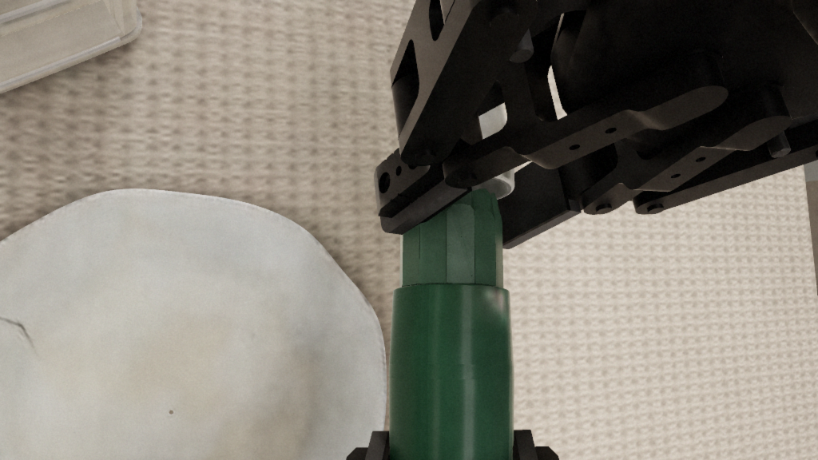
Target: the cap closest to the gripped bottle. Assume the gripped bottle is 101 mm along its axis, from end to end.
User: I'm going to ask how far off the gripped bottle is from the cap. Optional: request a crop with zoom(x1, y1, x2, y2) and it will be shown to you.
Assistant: zoom(280, 40, 700, 460)
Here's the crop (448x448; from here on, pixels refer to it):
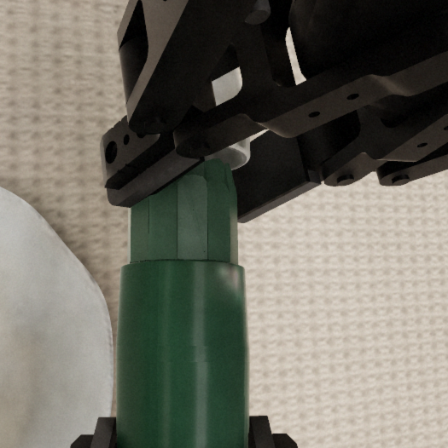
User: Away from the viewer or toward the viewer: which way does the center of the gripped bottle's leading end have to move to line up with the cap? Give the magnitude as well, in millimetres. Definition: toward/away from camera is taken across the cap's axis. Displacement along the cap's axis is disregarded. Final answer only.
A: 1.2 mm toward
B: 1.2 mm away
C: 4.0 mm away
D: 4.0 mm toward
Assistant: C
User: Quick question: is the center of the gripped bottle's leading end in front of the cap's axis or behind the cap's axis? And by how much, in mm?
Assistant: 4.0 mm in front
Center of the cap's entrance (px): [188, 160]
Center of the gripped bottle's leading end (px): [182, 167]
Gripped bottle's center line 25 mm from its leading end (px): [182, 247]
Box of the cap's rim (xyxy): [133, 143, 243, 174]
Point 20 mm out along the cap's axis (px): [188, 222]
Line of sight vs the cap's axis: 74°
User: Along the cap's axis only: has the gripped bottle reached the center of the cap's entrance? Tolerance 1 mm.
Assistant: No
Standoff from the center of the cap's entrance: 3.5 mm
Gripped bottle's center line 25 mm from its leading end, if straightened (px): [182, 247]
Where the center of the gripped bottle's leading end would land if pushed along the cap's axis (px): [182, 156]
